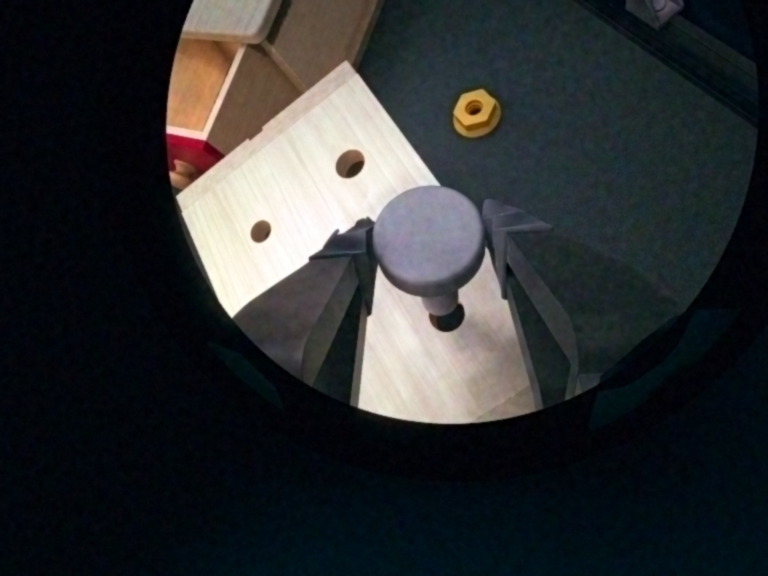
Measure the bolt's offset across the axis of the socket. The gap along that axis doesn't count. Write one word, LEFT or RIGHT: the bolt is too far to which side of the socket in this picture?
RIGHT
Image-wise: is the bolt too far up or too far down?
Too far up
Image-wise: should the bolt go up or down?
Down
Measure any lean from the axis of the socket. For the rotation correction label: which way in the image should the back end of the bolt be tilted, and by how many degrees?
Left, 11°
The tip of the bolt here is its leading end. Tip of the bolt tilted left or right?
Left
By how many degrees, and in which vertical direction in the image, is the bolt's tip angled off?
7° down
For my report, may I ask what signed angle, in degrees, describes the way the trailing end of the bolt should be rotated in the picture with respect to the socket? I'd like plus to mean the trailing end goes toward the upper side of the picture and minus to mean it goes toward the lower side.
-7°
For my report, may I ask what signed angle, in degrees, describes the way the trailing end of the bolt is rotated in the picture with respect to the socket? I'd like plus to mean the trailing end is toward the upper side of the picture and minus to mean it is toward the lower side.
+7°
